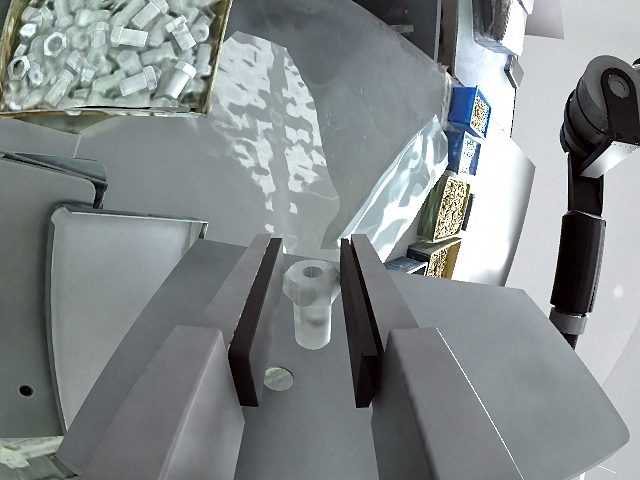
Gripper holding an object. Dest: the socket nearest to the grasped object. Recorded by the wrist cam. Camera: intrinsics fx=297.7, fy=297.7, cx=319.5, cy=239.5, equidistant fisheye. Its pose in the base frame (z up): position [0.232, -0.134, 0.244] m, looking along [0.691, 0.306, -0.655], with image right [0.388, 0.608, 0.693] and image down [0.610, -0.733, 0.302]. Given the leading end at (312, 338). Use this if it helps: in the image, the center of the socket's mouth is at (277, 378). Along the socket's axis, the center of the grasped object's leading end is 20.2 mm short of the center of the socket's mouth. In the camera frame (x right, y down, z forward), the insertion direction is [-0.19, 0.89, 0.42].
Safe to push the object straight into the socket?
No. Swing the object's rear end 10° to the right, pivoting on its leading end. Move the object 8.7 mm to the left and 3.1 mm toward the viewer. Then slide it straight in.

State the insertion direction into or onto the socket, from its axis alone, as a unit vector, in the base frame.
[0.76, -0.63, -0.14]

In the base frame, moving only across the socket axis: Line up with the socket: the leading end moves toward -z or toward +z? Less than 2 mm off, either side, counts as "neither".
-z

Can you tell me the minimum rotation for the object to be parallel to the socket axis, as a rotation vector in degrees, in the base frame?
[4, 6, -8]
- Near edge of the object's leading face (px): (310, 350)
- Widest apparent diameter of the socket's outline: 32 px
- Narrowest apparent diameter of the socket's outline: 25 px
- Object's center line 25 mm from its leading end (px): (312, 271)
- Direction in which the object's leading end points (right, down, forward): [-0.01, 0.90, 0.44]
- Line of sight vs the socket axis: 37°
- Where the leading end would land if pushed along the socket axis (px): (303, 376)
